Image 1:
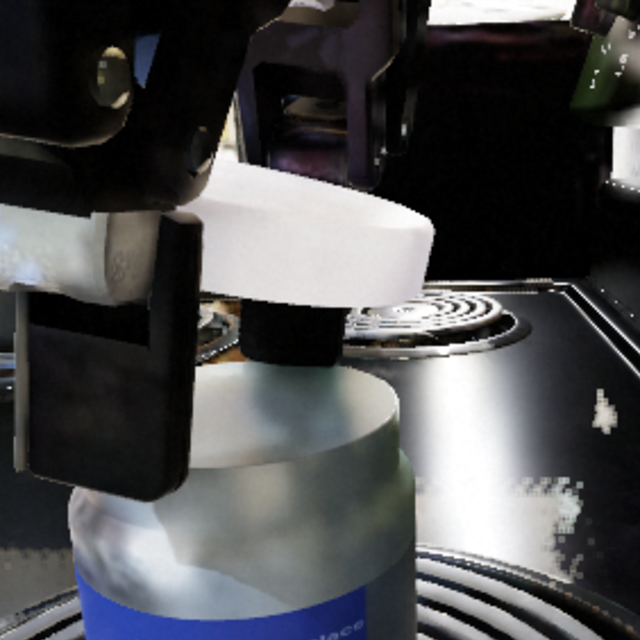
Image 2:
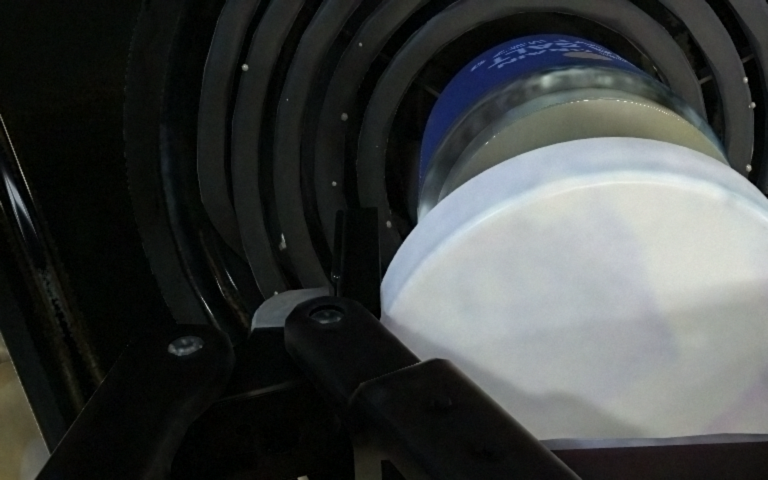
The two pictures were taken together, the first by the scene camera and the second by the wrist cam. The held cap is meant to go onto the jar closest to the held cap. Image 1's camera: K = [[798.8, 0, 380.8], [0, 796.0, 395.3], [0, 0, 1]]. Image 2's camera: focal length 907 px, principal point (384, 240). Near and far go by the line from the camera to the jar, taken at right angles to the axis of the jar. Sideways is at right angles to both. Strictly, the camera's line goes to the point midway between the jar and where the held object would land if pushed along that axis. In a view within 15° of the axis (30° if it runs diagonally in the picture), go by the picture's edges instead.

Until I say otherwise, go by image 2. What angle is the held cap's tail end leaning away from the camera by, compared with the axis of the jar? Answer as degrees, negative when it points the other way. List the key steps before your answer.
If it were straight, the held cap would be seen about 24° from end-on
It's seen about 38° from end-on
Its tail end leans 38 - 24 = 14° further from the camera, so its leading end points nearer to the camera
=> 14
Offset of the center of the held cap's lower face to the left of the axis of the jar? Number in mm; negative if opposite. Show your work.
Leading end at (581, 328), jar at (589, 254)
Gap along the axis ≈ 29.1 mm
Pushed straight on, it lands at (556, 268)
Its miss has a component of 36.3 px to the left
Scale that way ≈ 5.43 px/mm
Offset = 36.3 / 5.43 = 6.7 mm
=> 6.7
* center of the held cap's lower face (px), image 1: (225, 248)
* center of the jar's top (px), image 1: (241, 402)
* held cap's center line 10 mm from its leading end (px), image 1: (235, 187)
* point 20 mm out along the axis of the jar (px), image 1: (231, 295)
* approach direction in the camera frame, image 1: [0.03, 0.95, 0.32]
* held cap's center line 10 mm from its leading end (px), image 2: (596, 368)
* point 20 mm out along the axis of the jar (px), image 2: (610, 291)
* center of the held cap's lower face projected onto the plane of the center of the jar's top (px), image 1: (240, 414)
